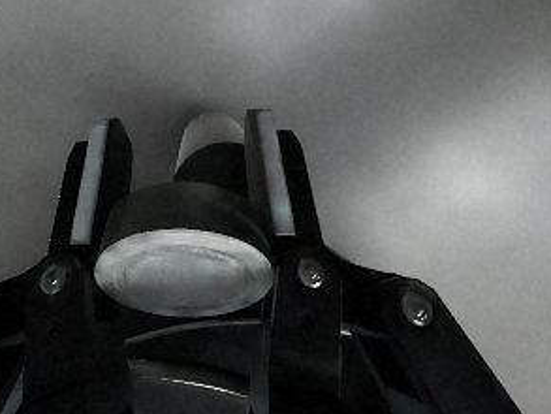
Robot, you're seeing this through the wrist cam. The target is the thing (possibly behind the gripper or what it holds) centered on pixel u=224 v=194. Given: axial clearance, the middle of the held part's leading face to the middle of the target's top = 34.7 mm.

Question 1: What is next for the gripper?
Tilt the held part's back end 3 degrees to the right and 28 degrees toward the viewer, pivoting on its leading end. Move the held part 13 mm to the right and 4 mm away from the viewer. Then guide it straight on.
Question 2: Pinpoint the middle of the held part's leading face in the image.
(186, 234)
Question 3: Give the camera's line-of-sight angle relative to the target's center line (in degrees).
23
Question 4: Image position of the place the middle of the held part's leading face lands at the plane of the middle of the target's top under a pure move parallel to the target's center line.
(190, 186)
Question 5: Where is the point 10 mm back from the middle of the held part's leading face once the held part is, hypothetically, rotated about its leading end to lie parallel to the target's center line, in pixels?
(184, 256)
